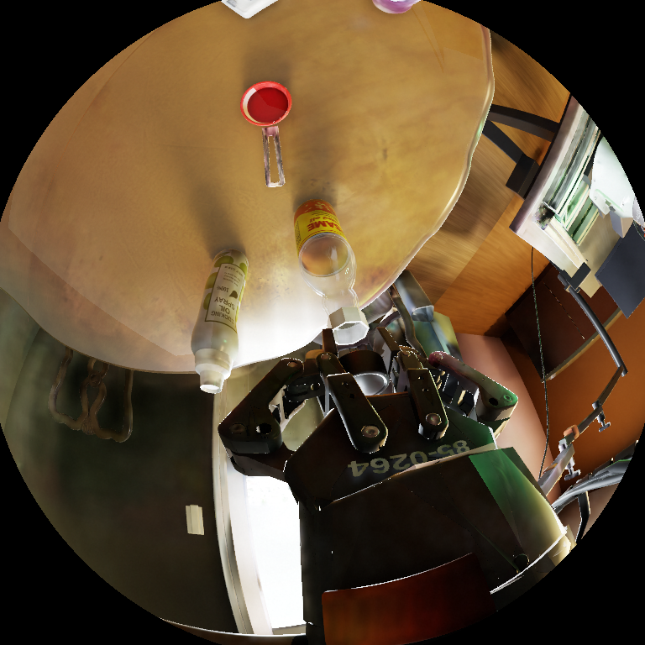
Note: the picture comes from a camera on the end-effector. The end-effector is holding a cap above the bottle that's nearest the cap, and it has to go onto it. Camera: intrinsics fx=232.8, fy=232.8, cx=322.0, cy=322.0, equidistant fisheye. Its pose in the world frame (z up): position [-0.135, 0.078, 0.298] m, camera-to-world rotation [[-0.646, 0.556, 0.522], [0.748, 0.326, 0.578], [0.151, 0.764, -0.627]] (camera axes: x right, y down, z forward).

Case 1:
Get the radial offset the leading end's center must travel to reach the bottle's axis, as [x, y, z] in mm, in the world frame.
[0.2, 0.9, 0.0]
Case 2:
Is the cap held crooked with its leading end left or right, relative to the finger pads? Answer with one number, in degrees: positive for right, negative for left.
-1
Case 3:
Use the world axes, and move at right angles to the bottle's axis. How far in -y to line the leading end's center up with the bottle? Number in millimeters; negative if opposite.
-0.9
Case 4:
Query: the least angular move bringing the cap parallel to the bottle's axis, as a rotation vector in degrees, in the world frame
[-9, 3, 0]
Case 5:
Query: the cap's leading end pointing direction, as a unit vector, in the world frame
[0.06, 0.15, -0.99]
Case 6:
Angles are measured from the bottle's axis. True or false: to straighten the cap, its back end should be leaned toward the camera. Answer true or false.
false
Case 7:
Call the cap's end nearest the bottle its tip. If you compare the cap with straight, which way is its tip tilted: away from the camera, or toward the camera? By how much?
Away from the camera, 9 degrees
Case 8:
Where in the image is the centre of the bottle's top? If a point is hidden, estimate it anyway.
x=349, y=333
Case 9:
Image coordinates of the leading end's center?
x=357, y=366
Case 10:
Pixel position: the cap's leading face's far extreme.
x=361, y=379
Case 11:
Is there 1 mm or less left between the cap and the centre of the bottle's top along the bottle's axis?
no
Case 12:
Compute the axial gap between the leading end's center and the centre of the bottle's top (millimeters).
28.2
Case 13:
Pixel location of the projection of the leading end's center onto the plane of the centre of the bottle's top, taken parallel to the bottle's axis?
x=348, y=333
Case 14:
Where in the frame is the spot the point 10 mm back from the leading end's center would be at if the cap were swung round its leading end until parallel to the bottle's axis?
x=361, y=379
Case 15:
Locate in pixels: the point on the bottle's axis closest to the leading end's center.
x=358, y=366
